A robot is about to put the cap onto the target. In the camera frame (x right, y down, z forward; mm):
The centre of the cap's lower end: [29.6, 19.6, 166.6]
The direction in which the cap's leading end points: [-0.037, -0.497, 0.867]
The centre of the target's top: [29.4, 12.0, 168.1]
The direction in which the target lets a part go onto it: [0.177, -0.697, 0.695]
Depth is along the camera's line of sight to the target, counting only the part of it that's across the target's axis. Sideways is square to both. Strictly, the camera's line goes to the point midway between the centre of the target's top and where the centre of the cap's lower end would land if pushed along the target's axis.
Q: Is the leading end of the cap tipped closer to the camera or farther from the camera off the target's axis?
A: farther
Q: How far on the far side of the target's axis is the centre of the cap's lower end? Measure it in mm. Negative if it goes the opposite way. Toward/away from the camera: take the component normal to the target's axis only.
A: 4.4
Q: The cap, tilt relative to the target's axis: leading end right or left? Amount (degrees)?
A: left, 13 deg
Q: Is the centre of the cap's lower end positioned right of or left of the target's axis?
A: right
